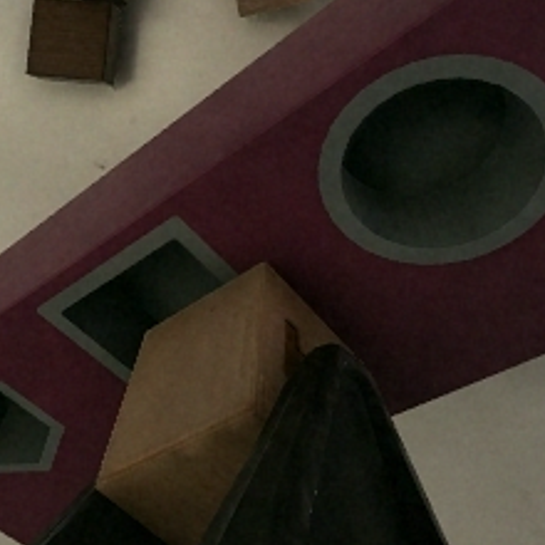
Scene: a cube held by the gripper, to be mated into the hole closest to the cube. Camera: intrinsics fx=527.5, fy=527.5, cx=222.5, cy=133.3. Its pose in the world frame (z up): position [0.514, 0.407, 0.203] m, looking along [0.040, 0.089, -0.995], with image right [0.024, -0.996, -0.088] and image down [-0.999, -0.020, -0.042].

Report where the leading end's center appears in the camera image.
[252, 346]
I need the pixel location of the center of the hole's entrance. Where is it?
[169, 326]
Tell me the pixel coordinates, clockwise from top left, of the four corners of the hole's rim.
[59, 312], [174, 237], [282, 339], [165, 399]
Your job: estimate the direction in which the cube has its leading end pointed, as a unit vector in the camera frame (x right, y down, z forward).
[0.12, -0.42, 0.90]
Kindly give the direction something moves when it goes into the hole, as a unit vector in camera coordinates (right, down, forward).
[0.08, -0.46, 0.88]
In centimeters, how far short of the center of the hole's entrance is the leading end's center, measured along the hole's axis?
0.16 cm
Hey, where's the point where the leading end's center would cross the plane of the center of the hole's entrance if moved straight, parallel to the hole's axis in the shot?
[252, 339]
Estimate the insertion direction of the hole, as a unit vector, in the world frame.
[0.50, 0.01, -0.87]
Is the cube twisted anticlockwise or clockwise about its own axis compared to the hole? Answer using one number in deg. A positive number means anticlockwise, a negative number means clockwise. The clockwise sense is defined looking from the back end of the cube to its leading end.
+1
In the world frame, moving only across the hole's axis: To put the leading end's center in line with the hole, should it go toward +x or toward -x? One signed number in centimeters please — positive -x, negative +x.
-0.21
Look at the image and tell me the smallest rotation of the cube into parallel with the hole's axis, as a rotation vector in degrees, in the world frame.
[2, -2, 1]
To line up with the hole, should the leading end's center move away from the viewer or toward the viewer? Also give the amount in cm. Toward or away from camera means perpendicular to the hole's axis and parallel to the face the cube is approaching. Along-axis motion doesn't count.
toward, 0.05 cm
